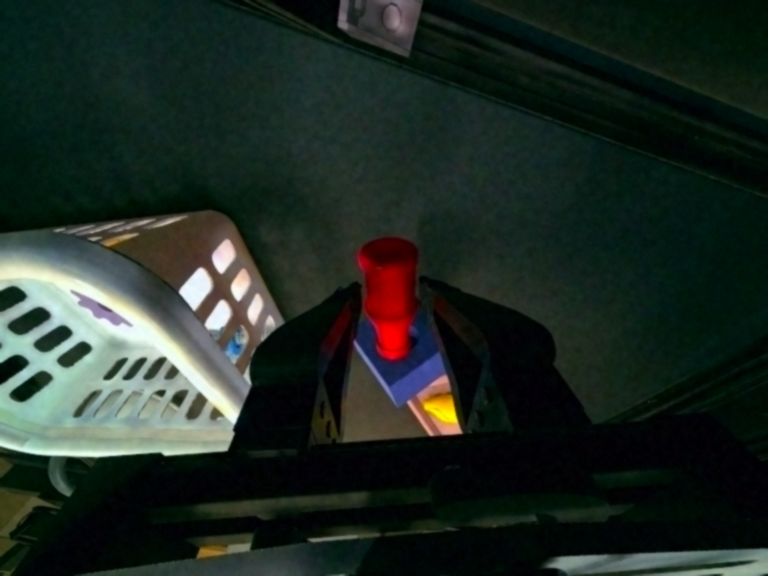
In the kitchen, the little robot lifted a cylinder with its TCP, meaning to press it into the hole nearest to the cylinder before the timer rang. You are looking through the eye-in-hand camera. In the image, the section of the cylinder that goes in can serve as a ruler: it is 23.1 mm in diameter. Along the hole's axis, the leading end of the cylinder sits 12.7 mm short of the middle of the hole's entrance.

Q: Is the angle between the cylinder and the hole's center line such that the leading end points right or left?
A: left
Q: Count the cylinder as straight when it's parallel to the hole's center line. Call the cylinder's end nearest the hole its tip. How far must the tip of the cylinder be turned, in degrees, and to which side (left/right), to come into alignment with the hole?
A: 11 degrees, right
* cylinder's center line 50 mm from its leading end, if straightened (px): (373, 291)
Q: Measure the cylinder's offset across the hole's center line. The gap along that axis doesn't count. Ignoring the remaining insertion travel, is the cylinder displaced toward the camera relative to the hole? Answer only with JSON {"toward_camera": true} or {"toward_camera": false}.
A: {"toward_camera": true}
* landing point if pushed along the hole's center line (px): (397, 358)
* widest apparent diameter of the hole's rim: 37 px
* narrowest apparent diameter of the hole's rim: 27 px
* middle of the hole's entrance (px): (401, 337)
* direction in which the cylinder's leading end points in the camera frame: [0.06, 0.80, 0.60]
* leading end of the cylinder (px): (393, 346)
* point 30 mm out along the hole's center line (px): (391, 309)
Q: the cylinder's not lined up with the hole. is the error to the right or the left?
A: to the left
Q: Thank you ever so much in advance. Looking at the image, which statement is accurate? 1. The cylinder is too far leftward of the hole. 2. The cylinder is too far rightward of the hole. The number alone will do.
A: 1
